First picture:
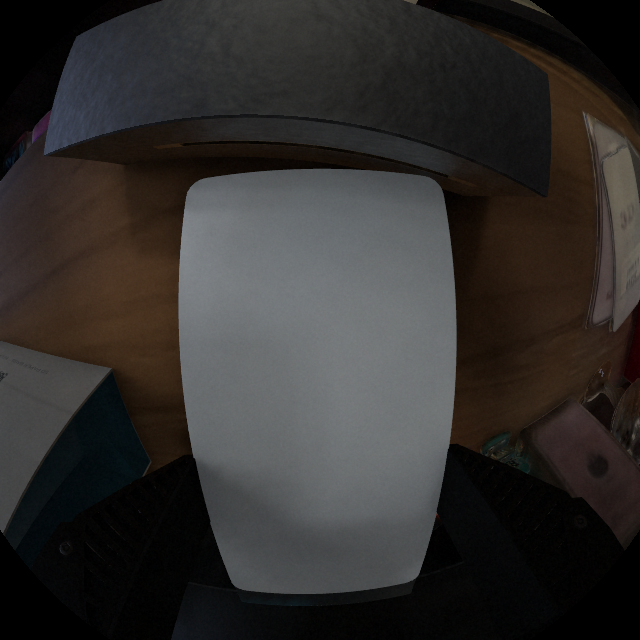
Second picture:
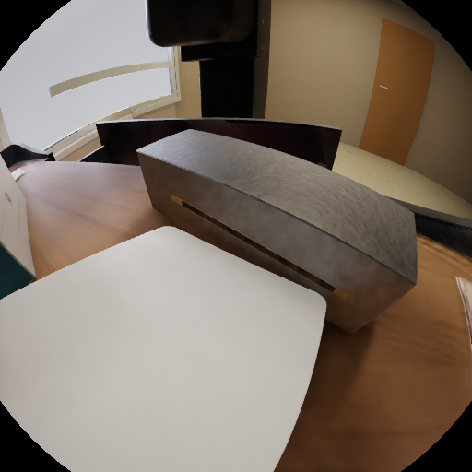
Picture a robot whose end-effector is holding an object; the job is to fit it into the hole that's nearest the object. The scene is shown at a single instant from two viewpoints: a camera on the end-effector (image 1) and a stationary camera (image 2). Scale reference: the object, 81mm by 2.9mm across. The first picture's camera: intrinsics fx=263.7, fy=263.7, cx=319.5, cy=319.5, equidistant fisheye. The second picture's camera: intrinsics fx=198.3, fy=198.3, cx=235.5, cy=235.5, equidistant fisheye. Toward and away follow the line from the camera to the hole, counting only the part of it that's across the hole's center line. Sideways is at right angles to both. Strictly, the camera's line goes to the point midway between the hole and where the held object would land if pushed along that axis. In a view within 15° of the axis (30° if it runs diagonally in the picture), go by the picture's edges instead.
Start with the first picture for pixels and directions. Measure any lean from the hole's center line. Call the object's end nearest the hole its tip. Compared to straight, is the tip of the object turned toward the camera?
No
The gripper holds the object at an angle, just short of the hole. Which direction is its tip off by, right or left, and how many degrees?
Left, 7.3 degrees
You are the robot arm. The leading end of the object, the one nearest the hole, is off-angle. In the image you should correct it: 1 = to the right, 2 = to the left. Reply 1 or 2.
1
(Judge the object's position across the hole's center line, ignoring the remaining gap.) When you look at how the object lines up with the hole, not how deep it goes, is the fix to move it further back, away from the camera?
No
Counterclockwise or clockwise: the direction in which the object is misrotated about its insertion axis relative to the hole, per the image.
counterclockwise
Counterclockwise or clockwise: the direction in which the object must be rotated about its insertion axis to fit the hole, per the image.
clockwise
